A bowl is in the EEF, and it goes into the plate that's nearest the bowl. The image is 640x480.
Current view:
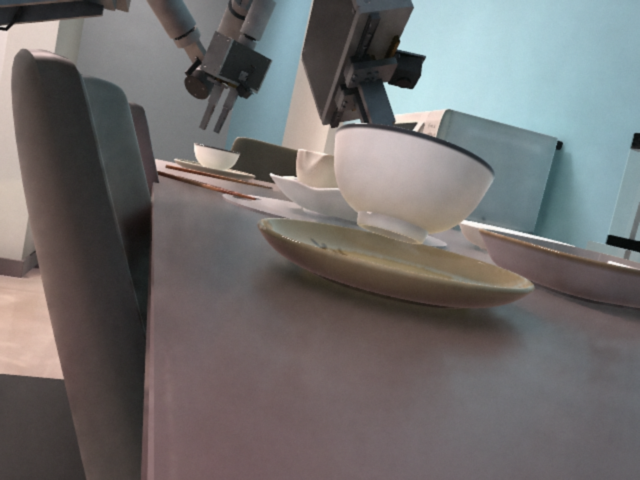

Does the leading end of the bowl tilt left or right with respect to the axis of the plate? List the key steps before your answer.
Leading end at (389, 234)
50 mm back along its center line: (410, 167)
If it were straight, that would be at (405, 164)
The difference has a component of 4.7 px right
At about 1.44 px/mm, that's 4.7 / 1.44 = 3.3 mm
Its rear end leans asin(3.3 / 50) = 4° that way, so its leading end points left
So: left
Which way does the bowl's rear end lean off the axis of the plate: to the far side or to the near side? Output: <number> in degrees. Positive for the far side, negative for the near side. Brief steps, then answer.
If it were straight, the bowl would be seen about 85° from end-on
It's seen about 96° from end-on
Its rear end leans 96 - 85 = 11° to the far side, so its leading end points to the near side
So: 11
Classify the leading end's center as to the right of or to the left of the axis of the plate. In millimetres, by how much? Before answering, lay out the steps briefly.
Leading end at (389, 234), plate at (393, 248)
Gap along the axis ≈ 11.4 mm
Pushed straight in, it lands at (385, 249)
Its miss has a component of 7.0 px left
Scale that way ≈ 1.4 px/mm
Offset = 7.0 / 1.4 = 5.0 mm
So: 5.0 mm left
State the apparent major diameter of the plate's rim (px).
273
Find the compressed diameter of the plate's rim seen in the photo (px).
29
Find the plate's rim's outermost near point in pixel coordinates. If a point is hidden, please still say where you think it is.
(390, 266)
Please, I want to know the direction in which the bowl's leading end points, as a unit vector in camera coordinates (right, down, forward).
[-0.30, 0.95, -0.07]
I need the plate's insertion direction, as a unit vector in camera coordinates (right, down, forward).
[-0.21, 0.97, 0.12]
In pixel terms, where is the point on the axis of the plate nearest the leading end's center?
(396, 233)
